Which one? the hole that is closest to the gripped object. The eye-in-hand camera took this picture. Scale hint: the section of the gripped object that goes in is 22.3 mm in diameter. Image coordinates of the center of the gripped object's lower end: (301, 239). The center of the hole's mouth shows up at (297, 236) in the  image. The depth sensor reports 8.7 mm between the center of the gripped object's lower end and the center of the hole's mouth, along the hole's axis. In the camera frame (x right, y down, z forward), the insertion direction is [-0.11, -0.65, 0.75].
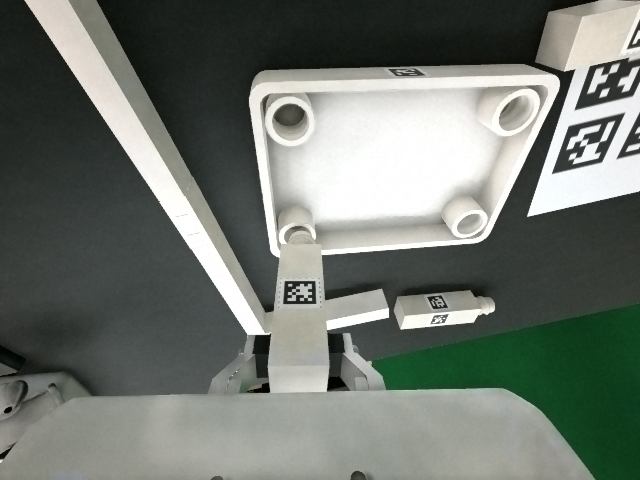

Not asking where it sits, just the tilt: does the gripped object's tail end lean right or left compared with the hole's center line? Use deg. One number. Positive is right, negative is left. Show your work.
Leading end at (301, 239)
50 mm back along its center line: (300, 280)
If it were straight, that would be at (305, 284)
The difference has a component of 4.9 px left
At about 1.39 px/mm, that's 4.9 / 1.39 = 3.5 mm
Its tail end leans asin(3.5 / 50) = 4° that way, so its leading end points right
So: -4
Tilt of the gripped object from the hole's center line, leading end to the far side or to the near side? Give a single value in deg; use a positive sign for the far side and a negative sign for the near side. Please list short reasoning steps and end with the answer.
If it were straight, the gripped object would be seen about 41° from end-on
It's seen about 36° from end-on
Its tail end leans 41 - 36 = 5° to the near side, so its leading end points to the far side
So: 5
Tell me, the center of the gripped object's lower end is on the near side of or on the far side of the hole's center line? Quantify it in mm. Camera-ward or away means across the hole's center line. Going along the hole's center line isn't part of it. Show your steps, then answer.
Leading end at (301, 239), hole at (297, 236)
Gap along the axis ≈ 8.7 mm
Pushed straight in, it lands at (300, 233)
Its miss has a component of 3.3 px to the near side
Scale that way ≈ 0.87 px/mm
Offset = 3.3 / 0.87 = 3.8 mm
So: near side, 3.8 mm
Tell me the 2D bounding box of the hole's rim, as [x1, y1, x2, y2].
[284, 226, 311, 247]
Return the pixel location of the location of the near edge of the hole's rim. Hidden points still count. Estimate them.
(296, 226)
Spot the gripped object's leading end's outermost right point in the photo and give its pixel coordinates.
(313, 239)
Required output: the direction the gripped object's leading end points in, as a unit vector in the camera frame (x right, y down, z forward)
[-0.04, -0.58, 0.81]
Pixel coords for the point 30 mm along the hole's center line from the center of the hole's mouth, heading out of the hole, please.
(300, 261)
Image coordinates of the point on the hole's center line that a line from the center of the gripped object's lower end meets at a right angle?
(298, 243)
